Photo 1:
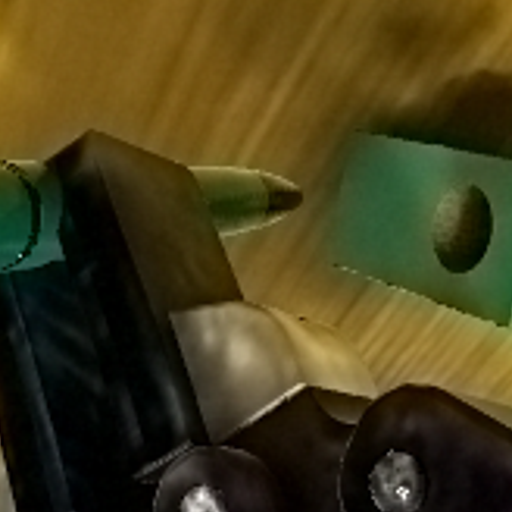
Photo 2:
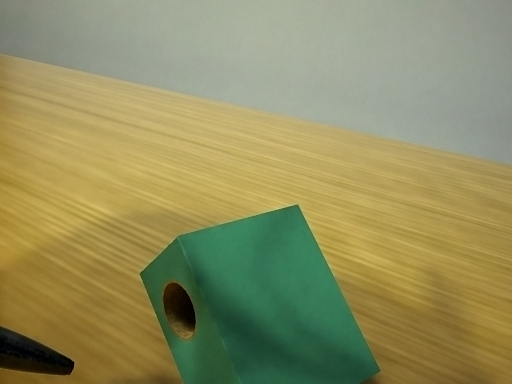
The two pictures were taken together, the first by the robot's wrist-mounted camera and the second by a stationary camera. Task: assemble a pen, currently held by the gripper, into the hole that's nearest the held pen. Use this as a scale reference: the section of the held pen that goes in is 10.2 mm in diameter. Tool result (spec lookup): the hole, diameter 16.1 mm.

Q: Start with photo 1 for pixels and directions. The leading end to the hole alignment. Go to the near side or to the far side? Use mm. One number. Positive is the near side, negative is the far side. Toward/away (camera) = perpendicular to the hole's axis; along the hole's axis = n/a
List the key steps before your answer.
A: Photo 1: leading end at [294, 196], hole at [461, 228]
Photo 2: leading end at [73, 369], hole at [178, 310]
Let g be the gap along the axis, d the offset away from photo 1's camera, and s the offset downward in photo 1
s ≈ -0.3 mm
In photo 1 it looks 28.1 mm out along the axis: 0.76 g + 0.65 d = 28.1
In photo 2 it looks 4.7 mm across the axis (down is positive): 0.98 d - 0.21 s = 4.7
Solving: g = 32.9 mm, d = 4.7 mm
Answer: 4.7

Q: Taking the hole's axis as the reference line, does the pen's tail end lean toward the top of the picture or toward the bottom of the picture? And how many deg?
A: 5 degrees down

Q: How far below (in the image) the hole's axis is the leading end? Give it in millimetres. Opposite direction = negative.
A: -0.3

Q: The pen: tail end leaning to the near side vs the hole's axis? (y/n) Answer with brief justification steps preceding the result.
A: If it were straight, the pen would be seen about 57° from end-on
It's seen about 22° from end-on
Its tail end leans 57 - 22 = 35° to the near side, so its leading end points to the far side
Answer: Yes

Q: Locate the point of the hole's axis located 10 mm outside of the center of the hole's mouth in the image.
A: [418, 220]

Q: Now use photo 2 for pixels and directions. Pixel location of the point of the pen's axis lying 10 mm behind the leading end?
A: [33, 357]

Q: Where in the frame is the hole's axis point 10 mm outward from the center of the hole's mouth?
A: [147, 321]

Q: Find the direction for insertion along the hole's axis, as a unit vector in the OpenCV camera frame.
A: [0.75, -0.17, 0.64]

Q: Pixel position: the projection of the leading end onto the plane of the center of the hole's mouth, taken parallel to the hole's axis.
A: [185, 326]

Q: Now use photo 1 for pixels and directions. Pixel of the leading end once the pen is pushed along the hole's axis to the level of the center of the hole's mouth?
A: [444, 223]

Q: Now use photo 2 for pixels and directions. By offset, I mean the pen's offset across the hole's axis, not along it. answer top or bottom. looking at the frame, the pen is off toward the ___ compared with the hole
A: bottom

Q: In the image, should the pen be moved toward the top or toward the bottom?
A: Top
